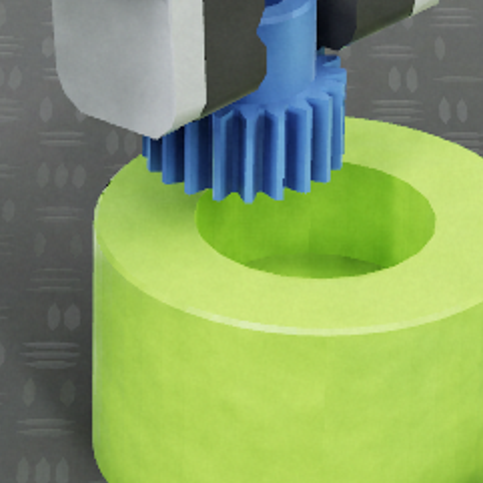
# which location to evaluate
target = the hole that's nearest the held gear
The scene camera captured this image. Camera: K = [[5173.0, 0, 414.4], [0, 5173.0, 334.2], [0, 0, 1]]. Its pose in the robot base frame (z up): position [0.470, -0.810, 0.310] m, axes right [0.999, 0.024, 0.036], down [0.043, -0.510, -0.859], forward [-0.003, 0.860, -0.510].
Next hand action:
Shift the held gear 8.1 mm to the right and 2.5 mm nearer to the camera. Then push it straight in.
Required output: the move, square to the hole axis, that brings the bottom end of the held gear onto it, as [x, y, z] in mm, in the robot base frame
[8.2, -2.2, 0.0]
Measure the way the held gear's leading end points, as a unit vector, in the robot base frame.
[0.00, -0.01, -1.00]
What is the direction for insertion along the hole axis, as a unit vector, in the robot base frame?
[0.00, 0.00, -1.00]
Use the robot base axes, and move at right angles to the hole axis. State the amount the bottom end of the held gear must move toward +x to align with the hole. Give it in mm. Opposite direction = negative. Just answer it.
8.2
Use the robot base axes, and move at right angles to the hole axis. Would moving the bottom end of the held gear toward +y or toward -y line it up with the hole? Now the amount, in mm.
2.2 mm -y
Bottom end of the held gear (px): (243, 154)
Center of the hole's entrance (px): (315, 218)
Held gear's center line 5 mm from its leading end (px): (243, 114)
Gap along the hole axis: 6.4 mm
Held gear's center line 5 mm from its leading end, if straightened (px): (244, 114)
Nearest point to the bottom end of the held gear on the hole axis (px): (316, 166)
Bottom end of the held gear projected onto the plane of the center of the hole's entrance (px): (242, 205)
